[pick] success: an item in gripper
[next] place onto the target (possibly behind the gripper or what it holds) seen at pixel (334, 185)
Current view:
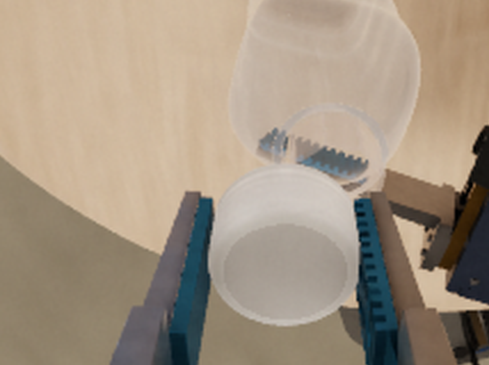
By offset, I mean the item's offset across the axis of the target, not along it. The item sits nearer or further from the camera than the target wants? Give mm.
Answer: Nearer, 5 mm.

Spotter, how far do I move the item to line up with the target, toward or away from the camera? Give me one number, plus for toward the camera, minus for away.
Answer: -5 mm

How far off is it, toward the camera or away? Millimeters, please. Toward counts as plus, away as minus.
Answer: +5 mm

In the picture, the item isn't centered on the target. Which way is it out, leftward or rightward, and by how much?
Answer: Leftward, 13 mm

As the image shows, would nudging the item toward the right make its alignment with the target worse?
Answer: No

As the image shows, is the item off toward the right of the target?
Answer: No
